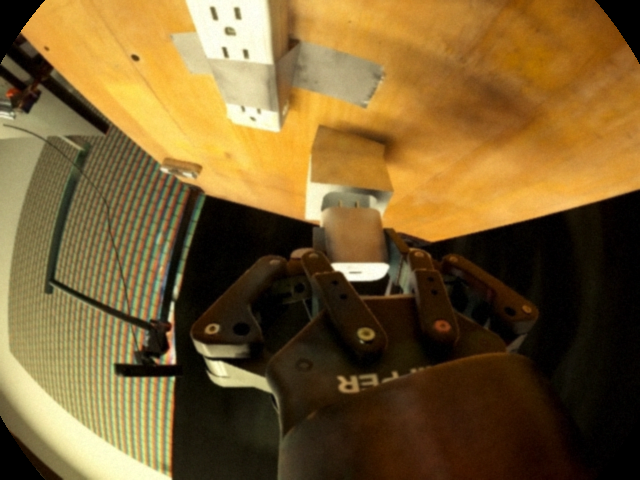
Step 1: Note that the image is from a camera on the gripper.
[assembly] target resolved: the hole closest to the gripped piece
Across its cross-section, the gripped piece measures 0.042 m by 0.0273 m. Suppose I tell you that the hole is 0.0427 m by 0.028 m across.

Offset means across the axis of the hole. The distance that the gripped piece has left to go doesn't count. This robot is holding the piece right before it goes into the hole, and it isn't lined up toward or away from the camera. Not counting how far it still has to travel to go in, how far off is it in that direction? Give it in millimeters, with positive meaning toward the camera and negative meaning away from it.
+9.2 mm
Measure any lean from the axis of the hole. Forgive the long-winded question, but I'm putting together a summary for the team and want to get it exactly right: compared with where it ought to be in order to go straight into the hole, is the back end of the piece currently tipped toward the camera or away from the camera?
Away
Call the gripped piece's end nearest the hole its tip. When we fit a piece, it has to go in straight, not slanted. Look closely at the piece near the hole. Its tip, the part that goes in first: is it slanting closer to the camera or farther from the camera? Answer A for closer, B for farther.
A
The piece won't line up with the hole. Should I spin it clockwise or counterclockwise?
Spin it 4° clockwise.
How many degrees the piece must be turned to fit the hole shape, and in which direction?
4° clockwise
